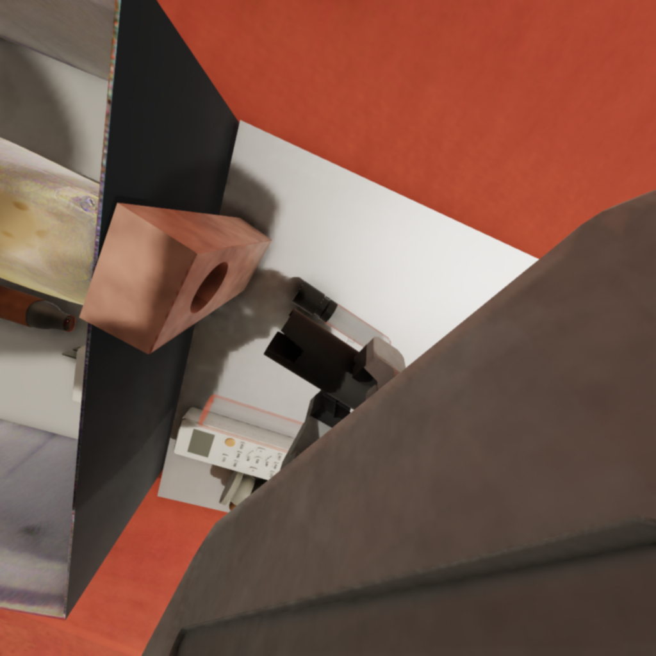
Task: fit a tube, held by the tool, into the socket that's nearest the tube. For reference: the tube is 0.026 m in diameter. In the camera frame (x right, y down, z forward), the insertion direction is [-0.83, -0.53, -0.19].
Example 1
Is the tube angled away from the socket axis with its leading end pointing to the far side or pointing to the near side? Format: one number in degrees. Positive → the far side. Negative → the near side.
-1
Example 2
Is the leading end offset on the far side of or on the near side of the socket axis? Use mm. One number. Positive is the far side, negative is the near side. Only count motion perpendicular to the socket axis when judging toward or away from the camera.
-4.2
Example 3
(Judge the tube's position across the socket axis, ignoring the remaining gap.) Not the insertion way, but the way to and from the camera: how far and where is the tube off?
4.2 mm too close to the camera
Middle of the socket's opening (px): (210,287)
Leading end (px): (279,331)
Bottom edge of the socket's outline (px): (192,313)
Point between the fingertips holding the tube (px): (353,374)
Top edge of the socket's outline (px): (227,262)
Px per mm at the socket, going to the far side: 0.6
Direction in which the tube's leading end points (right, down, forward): [-0.81, -0.55, -0.19]
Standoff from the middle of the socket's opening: 37.1 mm
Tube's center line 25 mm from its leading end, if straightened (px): (322,357)
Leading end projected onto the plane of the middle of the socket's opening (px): (207,287)
